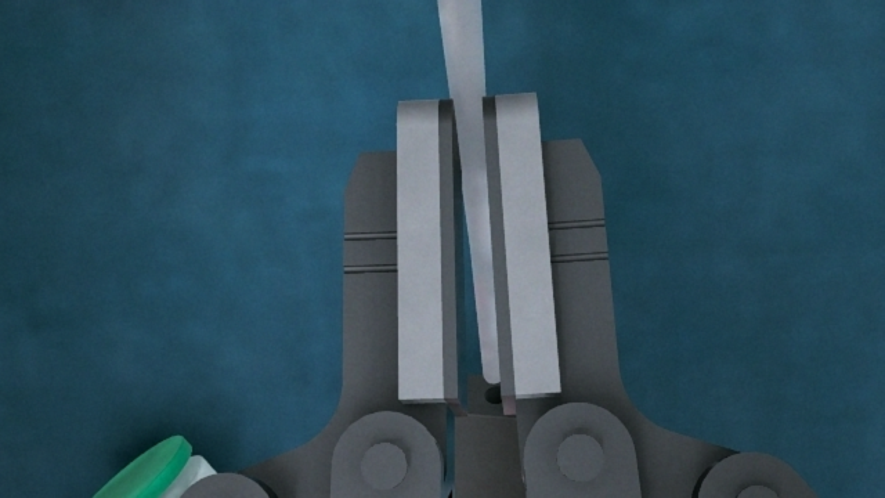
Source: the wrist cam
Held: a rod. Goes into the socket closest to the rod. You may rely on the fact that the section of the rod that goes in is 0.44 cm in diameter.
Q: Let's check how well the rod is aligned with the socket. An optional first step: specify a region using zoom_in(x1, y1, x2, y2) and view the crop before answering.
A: zoom_in(420, 260, 620, 460)
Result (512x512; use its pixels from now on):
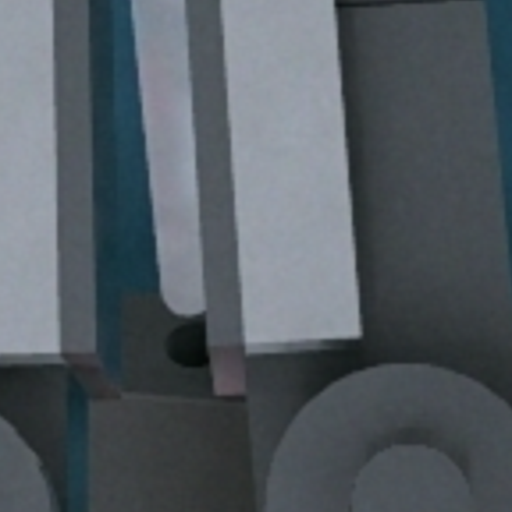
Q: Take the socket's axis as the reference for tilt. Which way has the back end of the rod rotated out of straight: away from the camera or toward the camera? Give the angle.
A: Toward the camera, 24°
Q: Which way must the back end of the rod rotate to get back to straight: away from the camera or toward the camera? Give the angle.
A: Away from the camera, 24°
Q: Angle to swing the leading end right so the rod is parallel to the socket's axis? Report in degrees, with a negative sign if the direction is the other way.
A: 0
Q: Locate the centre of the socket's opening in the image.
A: (195, 344)
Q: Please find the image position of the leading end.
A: (188, 293)
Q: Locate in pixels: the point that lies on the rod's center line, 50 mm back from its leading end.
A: (164, 34)
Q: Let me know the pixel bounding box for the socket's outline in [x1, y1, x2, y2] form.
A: [164, 322, 226, 367]
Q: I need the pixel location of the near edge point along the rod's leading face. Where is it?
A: (190, 318)
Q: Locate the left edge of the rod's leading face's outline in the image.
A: (161, 296)
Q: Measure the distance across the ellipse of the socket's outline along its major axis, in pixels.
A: 62 px
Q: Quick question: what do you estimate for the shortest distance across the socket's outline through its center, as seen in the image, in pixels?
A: 45 px
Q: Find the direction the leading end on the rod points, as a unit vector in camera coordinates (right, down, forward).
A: [0.08, 0.46, 0.88]
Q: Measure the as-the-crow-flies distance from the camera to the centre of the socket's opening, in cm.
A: 22.5 cm
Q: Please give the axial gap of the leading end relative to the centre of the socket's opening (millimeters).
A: 6.7 mm
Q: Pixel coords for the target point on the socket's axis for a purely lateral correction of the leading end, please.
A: (190, 290)
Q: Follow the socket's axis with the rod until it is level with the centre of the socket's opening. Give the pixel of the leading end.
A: (193, 348)
